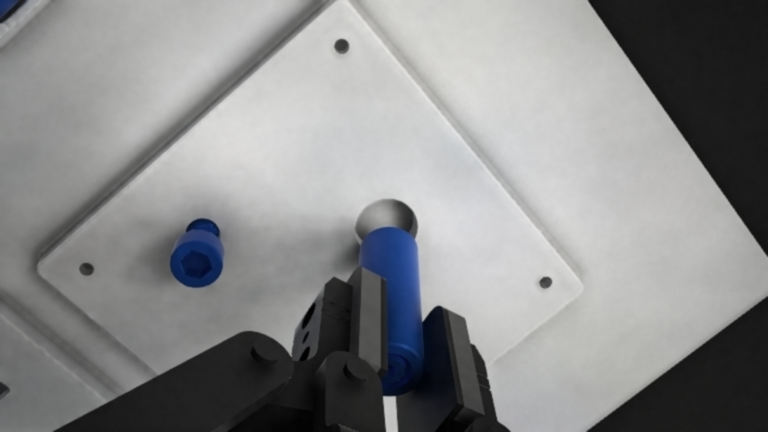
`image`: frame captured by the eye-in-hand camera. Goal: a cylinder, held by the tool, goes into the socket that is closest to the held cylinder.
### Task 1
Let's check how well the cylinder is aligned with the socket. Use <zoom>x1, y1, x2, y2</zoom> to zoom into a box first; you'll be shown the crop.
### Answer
<zoom>280, 160, 530, 410</zoom>
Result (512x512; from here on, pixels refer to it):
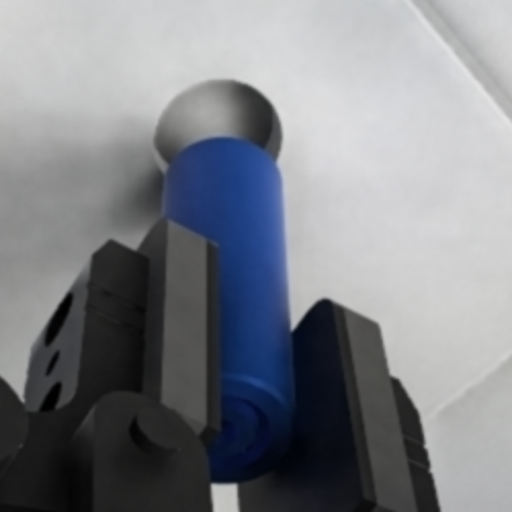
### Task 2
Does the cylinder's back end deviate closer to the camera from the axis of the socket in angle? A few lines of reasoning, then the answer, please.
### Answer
Leading end at (223, 185)
30 mm back along its center line: (223, 323)
If it were straight, that would be at (256, 285)
The difference has a component of 28.3 px farther from the camera
At about 7.47 px/mm, that's 28.3 / 7.47 = 3.8 mm
Its back end leans asin(3.8 / 30) = 7° that way, so its leading end points closer to the camera
Final answer: no
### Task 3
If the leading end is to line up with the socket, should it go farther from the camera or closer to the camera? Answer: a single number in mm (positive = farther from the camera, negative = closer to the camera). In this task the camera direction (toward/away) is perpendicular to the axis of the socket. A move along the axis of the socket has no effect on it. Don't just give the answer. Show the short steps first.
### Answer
Leading end at (223, 185), socket at (218, 140)
Gap along the axis ≈ 2.4 mm
Pushed straight in, it lands at (220, 178)
Its miss has a component of 37.3 px farther from the camera
Scale that way ≈ 6.78 px/mm
Offset = 37.3 / 6.78 = 5.5 mm
Final answer: -5.5
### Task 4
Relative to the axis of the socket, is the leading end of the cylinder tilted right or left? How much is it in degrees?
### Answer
10 deg right
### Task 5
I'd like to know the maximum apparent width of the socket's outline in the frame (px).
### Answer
128
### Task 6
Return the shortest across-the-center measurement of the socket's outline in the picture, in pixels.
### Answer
117
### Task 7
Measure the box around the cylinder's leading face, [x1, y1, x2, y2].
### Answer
[163, 134, 282, 235]
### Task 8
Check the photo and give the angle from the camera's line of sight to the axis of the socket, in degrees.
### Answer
23
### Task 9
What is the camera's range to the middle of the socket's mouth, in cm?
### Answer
22.5 cm
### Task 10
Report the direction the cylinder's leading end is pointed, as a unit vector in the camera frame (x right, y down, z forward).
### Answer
[0.01, -0.51, 0.86]
